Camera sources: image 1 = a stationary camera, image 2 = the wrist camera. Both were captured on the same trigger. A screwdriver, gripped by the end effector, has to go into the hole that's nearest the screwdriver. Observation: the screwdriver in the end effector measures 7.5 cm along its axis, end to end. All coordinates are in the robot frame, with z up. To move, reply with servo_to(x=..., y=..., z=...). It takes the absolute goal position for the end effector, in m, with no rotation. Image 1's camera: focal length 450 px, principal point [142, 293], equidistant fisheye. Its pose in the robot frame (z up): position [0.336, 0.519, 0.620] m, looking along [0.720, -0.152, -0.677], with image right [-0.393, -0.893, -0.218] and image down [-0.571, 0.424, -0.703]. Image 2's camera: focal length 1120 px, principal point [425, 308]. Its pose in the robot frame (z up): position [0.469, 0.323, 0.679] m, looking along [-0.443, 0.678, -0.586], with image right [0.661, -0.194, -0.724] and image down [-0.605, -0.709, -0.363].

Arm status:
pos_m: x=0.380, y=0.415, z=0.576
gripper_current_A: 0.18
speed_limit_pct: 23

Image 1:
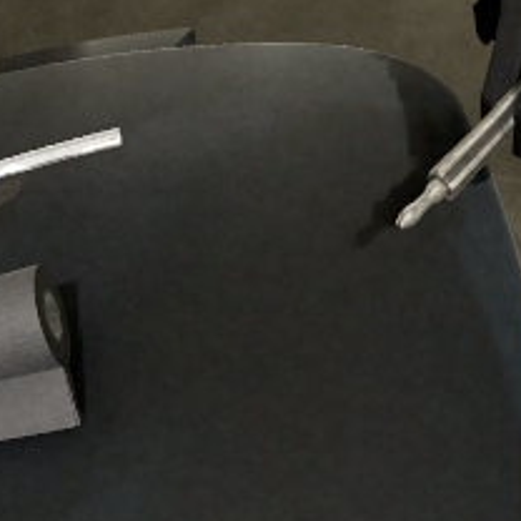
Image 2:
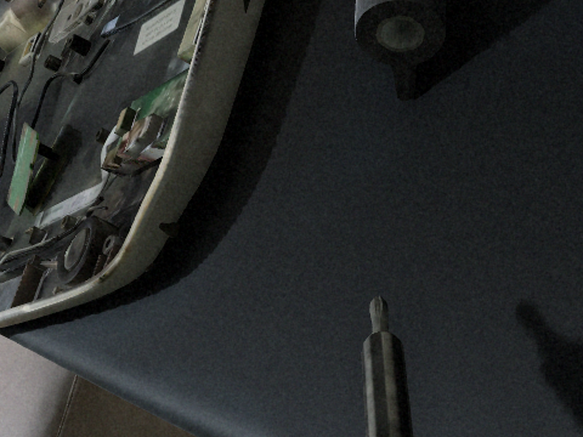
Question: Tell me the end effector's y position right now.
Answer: 0.415 m
